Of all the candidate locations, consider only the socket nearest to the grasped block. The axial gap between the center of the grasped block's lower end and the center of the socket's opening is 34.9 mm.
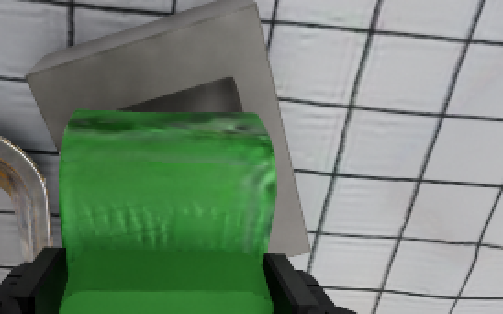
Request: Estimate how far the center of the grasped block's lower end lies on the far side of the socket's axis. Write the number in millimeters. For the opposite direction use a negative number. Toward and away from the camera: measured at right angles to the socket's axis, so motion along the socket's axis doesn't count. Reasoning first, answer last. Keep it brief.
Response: Leading end at x=164, y=190, socket at x=178, y=166
Gap along the axis ≈ 34.9 mm
Pushed straight in, it lands at x=163, y=152
Its miss has a component of 14.7 px closer to the camera
Scale that way ≈ 2.05 px/mm
Offset = 14.7 / 2.05 = 7.2 mm
Answer: -7.2

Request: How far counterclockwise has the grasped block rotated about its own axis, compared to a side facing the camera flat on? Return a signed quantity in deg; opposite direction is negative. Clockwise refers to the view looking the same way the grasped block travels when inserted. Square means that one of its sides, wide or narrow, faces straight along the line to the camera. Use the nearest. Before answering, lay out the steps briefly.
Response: Across its leading end, its midline runs from x=77, y=189 to x=249, y=192
Square to the camera, that would run from x=77, y=188 to x=249, y=192
So it's rolled about 0°
Answer: 0

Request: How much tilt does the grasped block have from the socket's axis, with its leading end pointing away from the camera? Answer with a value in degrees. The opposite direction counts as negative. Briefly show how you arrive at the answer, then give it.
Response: If it were straight, the grasped block would be seen about 29° from end-on
It's seen about 28° from end-on
Its rear end leans 29 - 28 = 1° closer to the camera, so its leading end points farther from the camera
Answer: 1

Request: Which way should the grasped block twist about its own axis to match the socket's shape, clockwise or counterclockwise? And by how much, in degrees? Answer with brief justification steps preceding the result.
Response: Across its leading end, its midline runs from x=77, y=189 to x=249, y=192
Matched to the socket, that would run from x=83, y=212 to x=248, y=168
So it's rolled about 18° clockwise
Answer: Counterclockwise, 18°
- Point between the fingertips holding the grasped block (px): x=163, y=282
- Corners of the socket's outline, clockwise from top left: x=79, y=120, x=234, y=74, x=268, y=208, x=130, y=244
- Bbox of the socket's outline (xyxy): [79, 74, 268, 244]
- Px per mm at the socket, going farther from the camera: 2.0
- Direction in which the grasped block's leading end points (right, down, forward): [0.00, -0.40, 0.92]
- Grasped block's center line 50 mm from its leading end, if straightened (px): x=164, y=277
